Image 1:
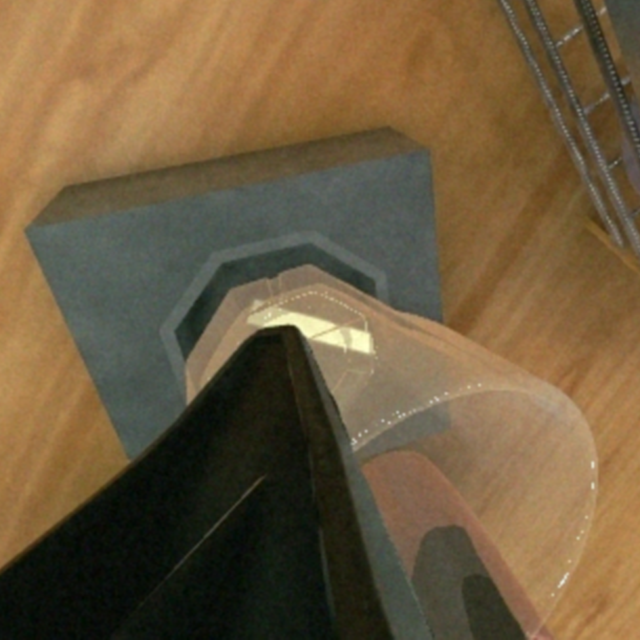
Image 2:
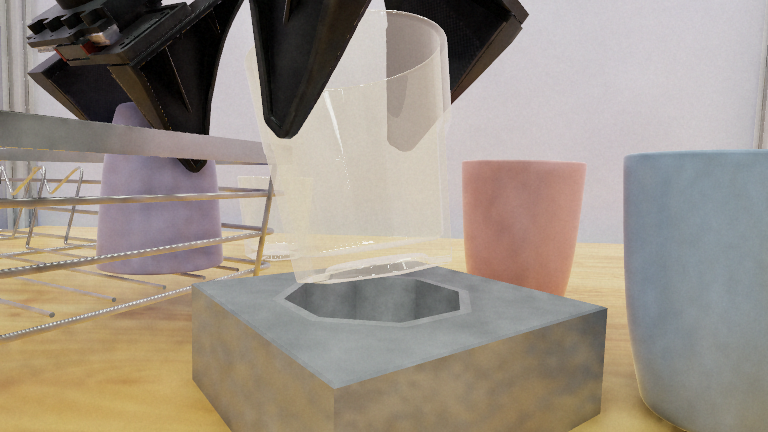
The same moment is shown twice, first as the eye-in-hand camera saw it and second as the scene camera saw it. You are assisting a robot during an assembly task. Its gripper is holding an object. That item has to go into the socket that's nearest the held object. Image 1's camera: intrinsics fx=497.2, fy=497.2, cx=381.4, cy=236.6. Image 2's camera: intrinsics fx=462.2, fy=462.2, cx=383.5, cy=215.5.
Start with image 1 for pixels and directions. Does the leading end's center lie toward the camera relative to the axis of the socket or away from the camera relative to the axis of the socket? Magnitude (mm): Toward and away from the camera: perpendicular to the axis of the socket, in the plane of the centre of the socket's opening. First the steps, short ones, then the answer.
Image 1: leading end at [290, 357], socket at [287, 338]
Image 2: leading end at [377, 269], socket at [375, 294]
Let g be the gap along the axis, d the offset away from image 1's camera, and s the offset to the right in image 1
s ≈ -0.4 mm
In image 1 it looks 6.5 mm out along the axis: 0.56 g + 0.83 d = 6.5
In image 2 it looks 10.5 mm out along the axis: 0.97 g + 0.15 d + 0.2 s = 10.5
Solving: g = 10.8 mm, d = 0.5 mm
Answer: Away, 0.5 mm
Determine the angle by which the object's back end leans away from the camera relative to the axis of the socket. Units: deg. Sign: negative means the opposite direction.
-4
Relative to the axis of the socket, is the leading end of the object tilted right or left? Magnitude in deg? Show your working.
Leading end at [290, 357]
50 mm back along its center line: [350, 449]
If it were straight, that would be at [317, 474]
The difference has a component of 38.0 px right
At about 4.07 px/mm, that's 38.0 / 4.07 = 9.3 mm
Its back end leans asin(9.3 / 50) = 11° that way, so its leading end points left
Answer: Left, 11 deg
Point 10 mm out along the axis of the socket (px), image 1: [290, 354]
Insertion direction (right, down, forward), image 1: [-0.30, -0.37, 0.88]
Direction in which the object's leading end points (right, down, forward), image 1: [-0.46, -0.26, 0.85]
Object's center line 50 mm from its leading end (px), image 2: [360, 151]
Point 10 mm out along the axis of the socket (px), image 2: [376, 271]
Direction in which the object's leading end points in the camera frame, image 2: [0.14, 0.99, -0.02]
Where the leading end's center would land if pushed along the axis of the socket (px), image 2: [376, 294]
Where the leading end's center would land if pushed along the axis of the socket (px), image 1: [286, 340]
